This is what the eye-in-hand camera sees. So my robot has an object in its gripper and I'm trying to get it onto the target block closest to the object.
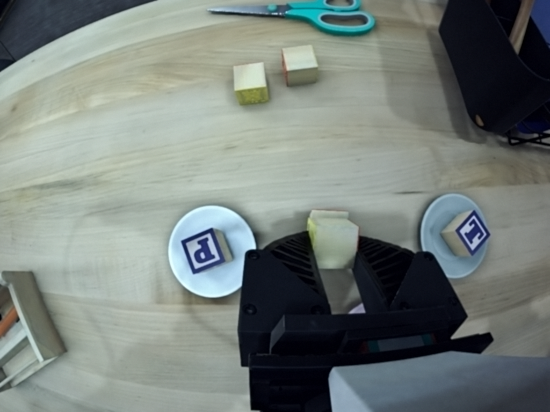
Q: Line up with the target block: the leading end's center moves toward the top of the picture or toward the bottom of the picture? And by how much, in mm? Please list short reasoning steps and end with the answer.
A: Leading end at (326, 237), target block at (329, 228)
Gap along the axis ≈ 6.4 mm
Pushed straight on, it lands at (325, 237)
Its miss has a component of 8.6 px toward the bottom of the picture
Scale that way ≈ 1.29 px/mm
Offset = 8.6 / 1.29 = 6.7 mm
Answer: 6.7 mm up

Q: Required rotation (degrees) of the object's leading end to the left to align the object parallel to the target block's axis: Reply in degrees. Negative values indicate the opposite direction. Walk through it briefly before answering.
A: Leading end at (326, 237)
20 mm back along its center line: (332, 244)
If it were straight, that would be at (330, 235)
The difference has a component of 2.7 px to the right
At about 1.45 px/mm, that's 2.7 / 1.45 = 1.9 mm
Its back end leans asin(1.9 / 20) = 5° that way, so its leading end points to the left
Answer: -5

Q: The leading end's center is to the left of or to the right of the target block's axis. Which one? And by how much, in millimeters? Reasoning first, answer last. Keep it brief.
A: Leading end at (326, 237), target block at (329, 228)
Gap along the axis ≈ 6.4 mm
Pushed straight on, it lands at (325, 237)
Its miss has a component of 4.1 px to the left
Scale that way ≈ 1.28 px/mm
Offset = 4.1 / 1.28 = 3.2 mm
Answer: 3.2 mm left

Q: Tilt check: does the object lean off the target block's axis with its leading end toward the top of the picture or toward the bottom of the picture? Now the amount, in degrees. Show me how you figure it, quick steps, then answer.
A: Leading end at (326, 237)
20 mm back along its center line: (332, 244)
If it were straight, that would be at (330, 235)
The difference has a component of 8.7 px toward the bottom of the picture
At about 1.47 px/mm, that's 8.7 / 1.47 = 5.9 mm
Its back end leans asin(5.9 / 20) = 17° that way, so its leading end points toward the top of the picture
Answer: 17 degrees up
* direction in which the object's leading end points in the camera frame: [-0.03, -0.14, 0.99]
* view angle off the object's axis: 19 degrees
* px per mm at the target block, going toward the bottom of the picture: 1.3
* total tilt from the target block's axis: 18 degrees
